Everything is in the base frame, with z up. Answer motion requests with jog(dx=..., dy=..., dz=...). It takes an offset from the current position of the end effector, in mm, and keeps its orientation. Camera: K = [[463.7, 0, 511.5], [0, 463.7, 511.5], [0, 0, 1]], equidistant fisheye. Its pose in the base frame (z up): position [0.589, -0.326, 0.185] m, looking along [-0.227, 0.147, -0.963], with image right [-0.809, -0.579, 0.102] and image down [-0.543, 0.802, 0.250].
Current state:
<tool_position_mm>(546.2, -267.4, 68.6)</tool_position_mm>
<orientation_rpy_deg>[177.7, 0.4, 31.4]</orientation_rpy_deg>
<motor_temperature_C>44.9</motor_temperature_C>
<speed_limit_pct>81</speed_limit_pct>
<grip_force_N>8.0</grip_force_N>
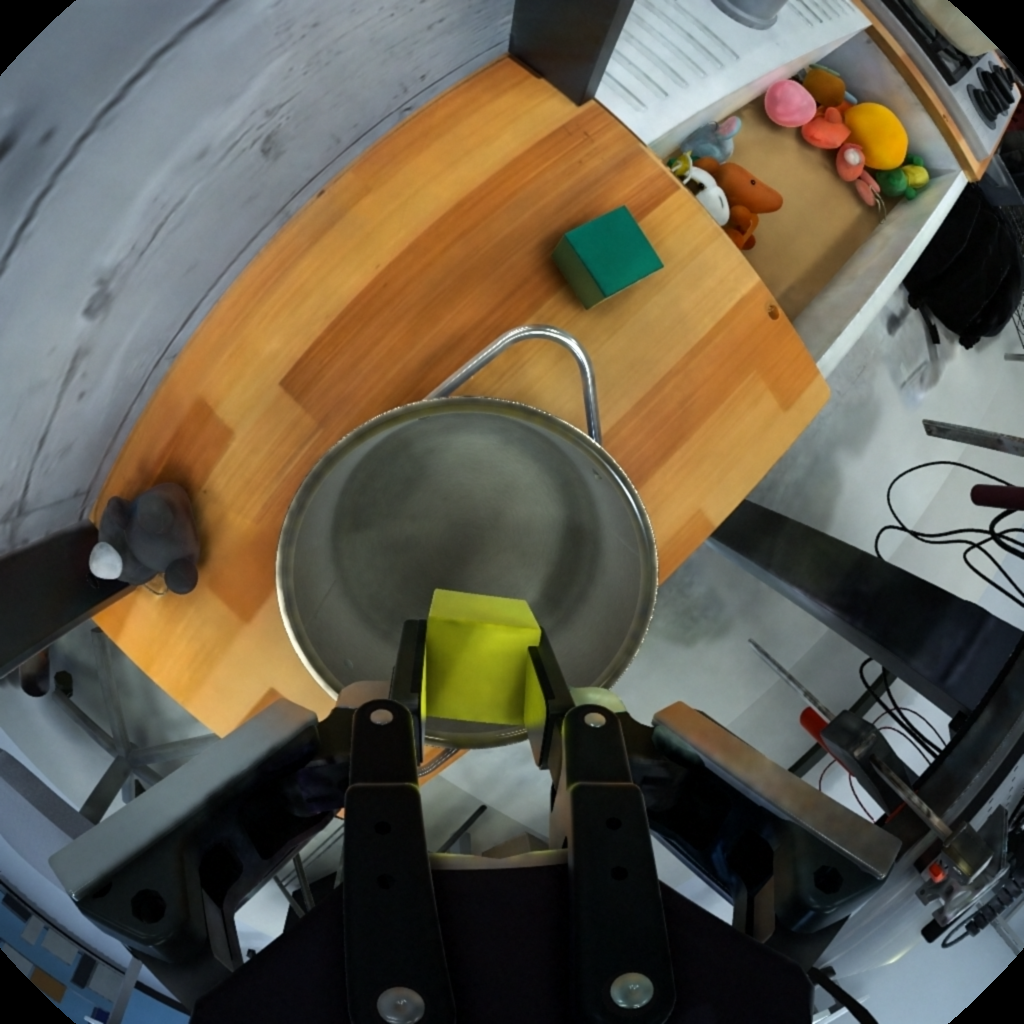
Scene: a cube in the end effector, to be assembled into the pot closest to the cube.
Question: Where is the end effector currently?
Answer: (546.2, -267.4, 68.6)
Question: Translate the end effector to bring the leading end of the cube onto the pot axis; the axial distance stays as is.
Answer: jog(dx=7.1, dy=-6.9, dz=0.0)
